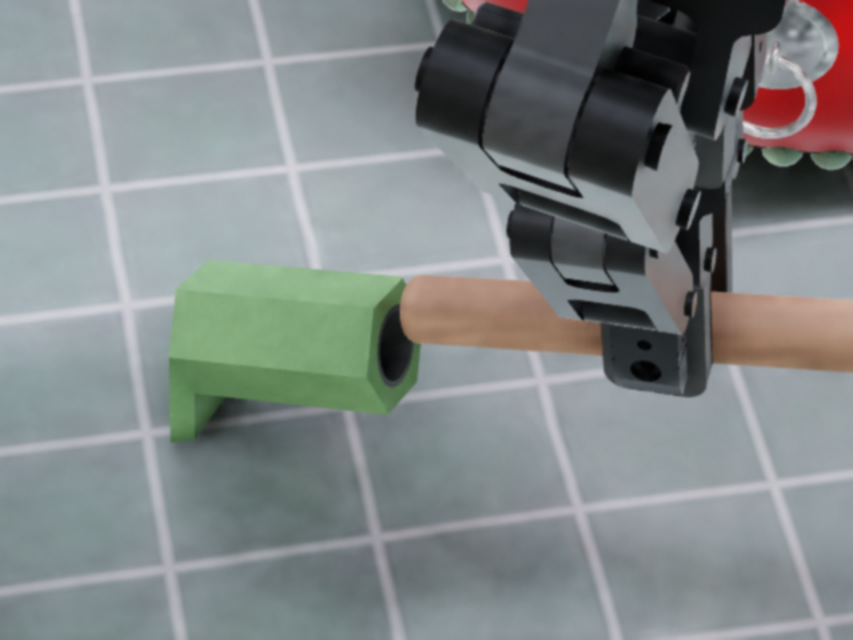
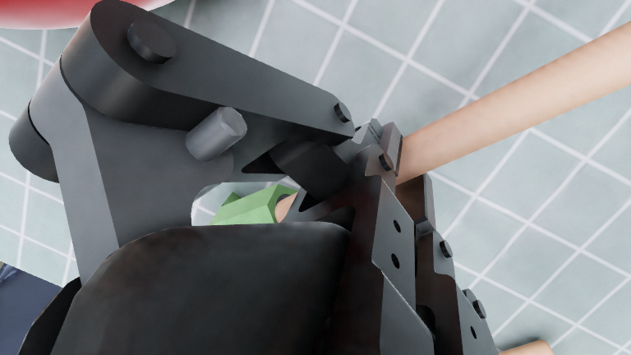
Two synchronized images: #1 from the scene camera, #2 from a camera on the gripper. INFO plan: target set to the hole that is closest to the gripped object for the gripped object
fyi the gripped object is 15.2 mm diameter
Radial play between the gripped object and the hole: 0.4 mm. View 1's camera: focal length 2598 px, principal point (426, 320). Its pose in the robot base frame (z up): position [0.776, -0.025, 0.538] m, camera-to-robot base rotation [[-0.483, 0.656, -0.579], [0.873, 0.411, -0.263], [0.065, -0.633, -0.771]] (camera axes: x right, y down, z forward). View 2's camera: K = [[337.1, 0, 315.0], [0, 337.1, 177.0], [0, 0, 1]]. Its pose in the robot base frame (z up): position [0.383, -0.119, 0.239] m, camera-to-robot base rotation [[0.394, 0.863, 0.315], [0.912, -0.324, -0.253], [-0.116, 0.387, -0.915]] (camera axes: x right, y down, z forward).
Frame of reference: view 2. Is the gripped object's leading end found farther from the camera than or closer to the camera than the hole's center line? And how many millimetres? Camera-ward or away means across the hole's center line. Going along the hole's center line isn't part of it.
10.0 mm closer

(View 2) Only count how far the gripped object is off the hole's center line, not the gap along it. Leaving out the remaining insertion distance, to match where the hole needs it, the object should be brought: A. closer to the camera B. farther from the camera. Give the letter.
B

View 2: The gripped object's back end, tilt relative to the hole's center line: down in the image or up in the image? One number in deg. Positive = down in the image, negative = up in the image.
-5

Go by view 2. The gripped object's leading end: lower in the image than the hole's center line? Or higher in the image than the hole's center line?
Lower

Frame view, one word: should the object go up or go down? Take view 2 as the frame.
up
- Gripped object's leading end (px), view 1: (407, 308)
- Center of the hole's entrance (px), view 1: (395, 345)
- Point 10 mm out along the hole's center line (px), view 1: (436, 349)
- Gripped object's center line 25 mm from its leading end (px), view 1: (515, 315)
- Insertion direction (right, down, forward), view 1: [-0.90, -0.08, 0.42]
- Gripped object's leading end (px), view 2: (283, 216)
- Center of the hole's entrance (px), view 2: (289, 211)
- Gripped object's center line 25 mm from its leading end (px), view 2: (322, 198)
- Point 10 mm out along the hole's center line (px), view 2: (303, 206)
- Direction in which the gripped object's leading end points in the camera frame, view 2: [-0.73, 0.38, 0.56]
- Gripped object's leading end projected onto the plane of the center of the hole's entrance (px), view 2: (277, 218)
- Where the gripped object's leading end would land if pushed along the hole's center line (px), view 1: (388, 306)

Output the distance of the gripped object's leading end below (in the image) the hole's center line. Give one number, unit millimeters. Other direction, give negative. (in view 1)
-8.5
